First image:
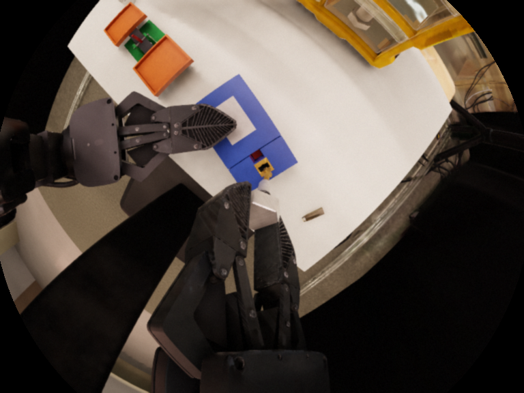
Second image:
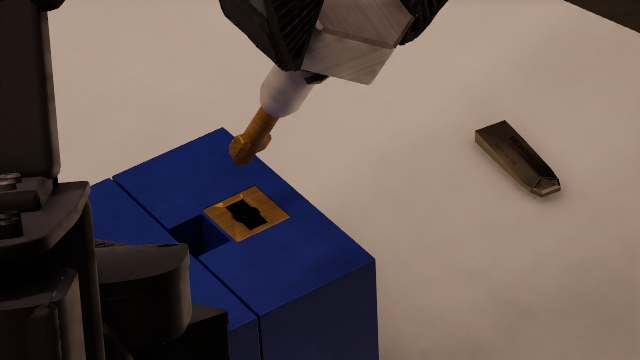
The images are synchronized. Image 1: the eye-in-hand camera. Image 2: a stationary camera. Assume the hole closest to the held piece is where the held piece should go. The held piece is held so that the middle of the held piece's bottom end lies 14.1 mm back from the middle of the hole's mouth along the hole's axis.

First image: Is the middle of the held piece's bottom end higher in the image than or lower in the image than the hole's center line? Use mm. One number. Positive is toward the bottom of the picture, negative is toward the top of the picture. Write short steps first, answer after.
Leading end at (268, 168), hole at (264, 167)
Gap along the axis ≈ 14.1 mm
Pushed straight in, it lands at (268, 166)
Its miss has a component of 1.2 px toward the top of the picture
Scale that way ≈ 0.82 px/mm
Offset = 1.2 / 0.82 = 1.5 mm
Final answer: -1.5
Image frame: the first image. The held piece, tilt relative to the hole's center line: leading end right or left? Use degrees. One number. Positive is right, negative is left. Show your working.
Leading end at (268, 168)
50 mm back along its center line: (261, 199)
If it were straight, that would be at (271, 177)
The difference has a component of 9.7 px left
At about 1.12 px/mm, that's 9.7 / 1.12 = 8.7 mm
Its rear end leans asin(8.7 / 50) = 10° that way, so its leading end points right
Final answer: +10
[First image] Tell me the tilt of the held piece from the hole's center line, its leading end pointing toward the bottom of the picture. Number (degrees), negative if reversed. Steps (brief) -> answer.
Leading end at (268, 168)
50 mm back along its center line: (261, 199)
If it were straight, that would be at (271, 177)
The difference has a component of 24.4 px toward the bottom of the picture
At about 1.08 px/mm, that's 24.4 / 1.08 = 22.6 mm
Its rear end leans asin(22.6 / 50) = 27° that way, so its leading end points toward the top of the picture
Final answer: -27
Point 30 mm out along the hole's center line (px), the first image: (264, 171)
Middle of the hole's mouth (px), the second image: (246, 213)
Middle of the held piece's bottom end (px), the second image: (237, 161)
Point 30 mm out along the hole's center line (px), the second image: (239, 127)
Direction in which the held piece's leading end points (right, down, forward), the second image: [-0.42, 0.61, 0.68]
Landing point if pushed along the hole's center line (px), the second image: (240, 201)
